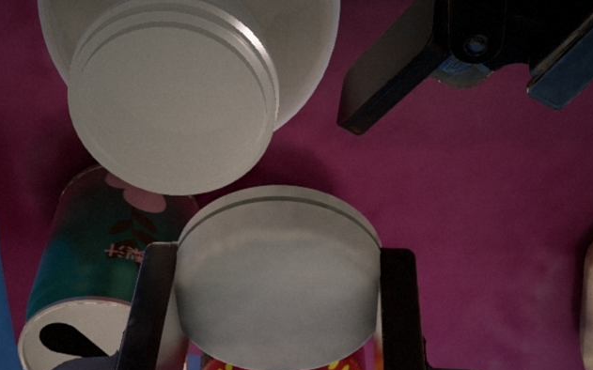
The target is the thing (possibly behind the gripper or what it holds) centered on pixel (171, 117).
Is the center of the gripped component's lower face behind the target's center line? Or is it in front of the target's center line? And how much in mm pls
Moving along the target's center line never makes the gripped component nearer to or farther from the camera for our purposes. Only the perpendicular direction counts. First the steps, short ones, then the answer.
Leading end at [279, 264], target at [171, 117]
Gap along the axis ≈ 16.2 mm
Pushed straight on, it lands at [279, 213]
Its miss has a component of 86.2 px away from the viewer
Scale that way ≈ 4.34 px/mm
Offset = 86.2 / 4.34 = 19.9 mm
Answer: 19.9 mm behind
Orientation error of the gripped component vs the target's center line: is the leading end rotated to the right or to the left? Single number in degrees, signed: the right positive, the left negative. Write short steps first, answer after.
Leading end at [279, 264]
10 mm back along its center line: [279, 303]
If it were straight, that would be at [280, 300]
The difference has a component of 0.2 px to the left
At about 5.52 px/mm, that's 0.2 / 5.52 = 0.0 mm
Its rear end leans asin(0.0 / 10) = 0° that way
Answer: 0
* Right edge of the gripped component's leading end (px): [382, 272]
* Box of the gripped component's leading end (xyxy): [175, 184, 383, 330]
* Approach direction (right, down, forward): [-0.03, -0.67, 0.74]
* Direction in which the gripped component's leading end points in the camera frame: [-0.02, -0.74, 0.67]
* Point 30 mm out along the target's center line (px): [154, 214]
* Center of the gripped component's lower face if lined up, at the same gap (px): [163, 166]
